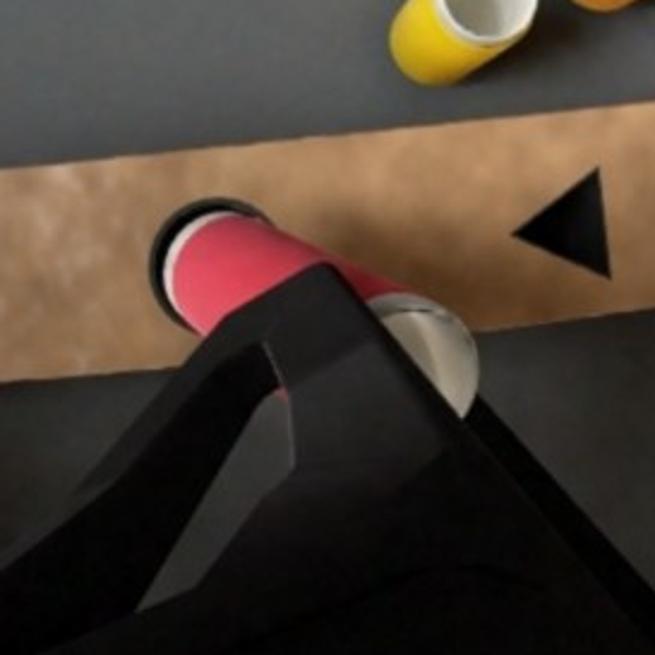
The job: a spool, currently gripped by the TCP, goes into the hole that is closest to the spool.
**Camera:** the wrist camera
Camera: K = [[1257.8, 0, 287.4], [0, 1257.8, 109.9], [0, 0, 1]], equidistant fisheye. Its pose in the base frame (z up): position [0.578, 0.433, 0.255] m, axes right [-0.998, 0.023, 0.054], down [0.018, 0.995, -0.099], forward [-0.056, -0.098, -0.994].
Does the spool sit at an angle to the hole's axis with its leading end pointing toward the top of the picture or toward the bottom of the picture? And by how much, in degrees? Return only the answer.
Up, 9.9°

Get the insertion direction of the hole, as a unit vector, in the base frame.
[0.00, 0.00, -1.00]

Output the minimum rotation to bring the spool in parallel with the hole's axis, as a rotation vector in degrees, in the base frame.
[11, 18, 0]

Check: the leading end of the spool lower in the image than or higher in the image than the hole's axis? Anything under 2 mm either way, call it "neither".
neither

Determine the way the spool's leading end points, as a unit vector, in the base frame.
[0.31, -0.18, -0.93]

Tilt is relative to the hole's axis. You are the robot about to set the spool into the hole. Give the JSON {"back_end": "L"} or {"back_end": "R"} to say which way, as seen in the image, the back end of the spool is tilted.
{"back_end": "R"}

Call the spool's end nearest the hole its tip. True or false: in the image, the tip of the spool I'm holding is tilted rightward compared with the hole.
False

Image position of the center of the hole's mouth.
[218, 267]

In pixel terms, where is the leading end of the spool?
[221, 270]

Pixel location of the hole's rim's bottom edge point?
[218, 331]

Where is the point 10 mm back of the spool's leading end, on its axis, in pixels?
[245, 285]

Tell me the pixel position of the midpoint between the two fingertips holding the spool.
[343, 346]

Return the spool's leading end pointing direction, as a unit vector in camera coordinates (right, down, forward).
[-0.37, -0.08, 0.93]

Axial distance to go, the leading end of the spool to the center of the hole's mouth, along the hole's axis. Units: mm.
Can't tell exactly when looking along the axis: about 27 to 49 mm. A side view would help.

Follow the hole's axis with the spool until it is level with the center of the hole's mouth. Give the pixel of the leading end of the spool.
[220, 264]

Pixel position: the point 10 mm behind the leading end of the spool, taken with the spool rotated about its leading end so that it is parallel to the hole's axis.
[221, 272]

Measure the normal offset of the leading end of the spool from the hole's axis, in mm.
0.6 mm

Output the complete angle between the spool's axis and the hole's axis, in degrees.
21.2°
